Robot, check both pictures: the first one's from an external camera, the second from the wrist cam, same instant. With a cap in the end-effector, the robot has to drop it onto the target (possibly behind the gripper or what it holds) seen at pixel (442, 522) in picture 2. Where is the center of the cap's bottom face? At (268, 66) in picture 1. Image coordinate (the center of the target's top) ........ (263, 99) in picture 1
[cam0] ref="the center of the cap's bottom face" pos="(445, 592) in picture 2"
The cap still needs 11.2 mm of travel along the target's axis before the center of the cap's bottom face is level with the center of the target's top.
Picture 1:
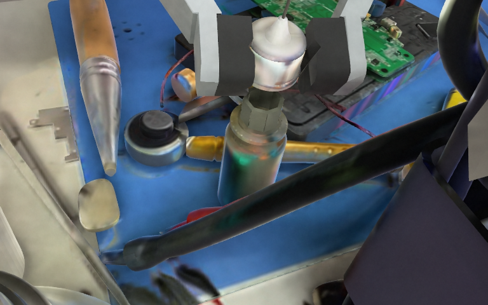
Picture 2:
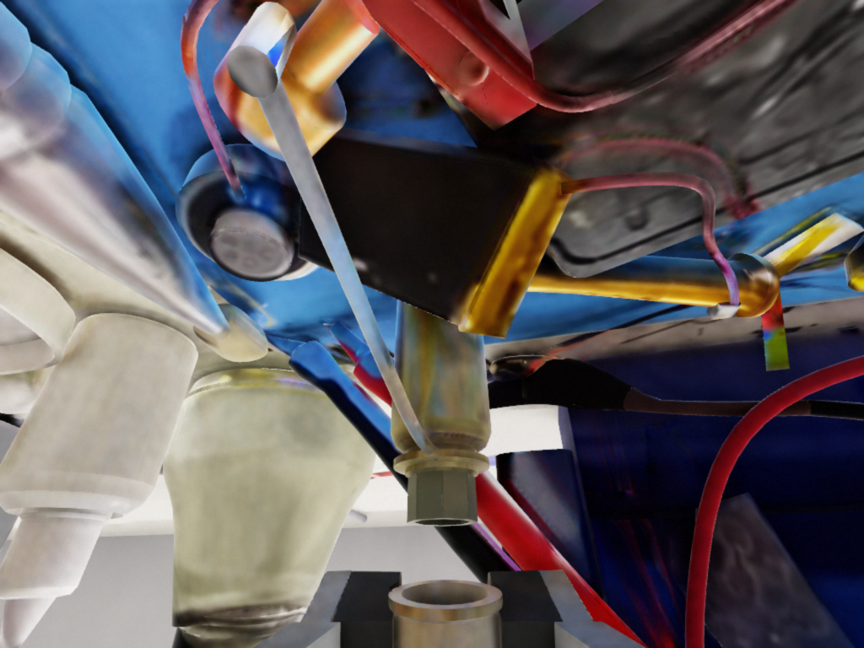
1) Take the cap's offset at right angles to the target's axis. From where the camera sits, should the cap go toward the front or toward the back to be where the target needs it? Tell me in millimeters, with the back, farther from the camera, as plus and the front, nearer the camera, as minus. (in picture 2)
+2.7 mm
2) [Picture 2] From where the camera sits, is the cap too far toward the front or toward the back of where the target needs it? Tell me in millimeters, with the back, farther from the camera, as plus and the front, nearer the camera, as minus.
-2.7 mm
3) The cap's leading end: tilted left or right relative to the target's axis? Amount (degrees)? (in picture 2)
0.1 deg left
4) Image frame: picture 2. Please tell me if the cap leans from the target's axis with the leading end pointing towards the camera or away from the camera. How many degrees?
10.4 deg towards
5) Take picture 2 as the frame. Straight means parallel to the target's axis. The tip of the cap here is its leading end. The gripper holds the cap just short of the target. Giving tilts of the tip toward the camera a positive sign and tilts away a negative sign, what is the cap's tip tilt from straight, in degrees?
+10.4°
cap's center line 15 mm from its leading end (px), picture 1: (279, 30)
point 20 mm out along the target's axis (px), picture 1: (274, 47)
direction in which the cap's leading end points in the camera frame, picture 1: [-0.15, 0.50, 0.85]
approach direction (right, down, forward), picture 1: [-0.12, 0.65, 0.75]
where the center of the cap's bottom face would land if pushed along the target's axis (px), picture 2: (443, 520)
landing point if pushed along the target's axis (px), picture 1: (263, 93)
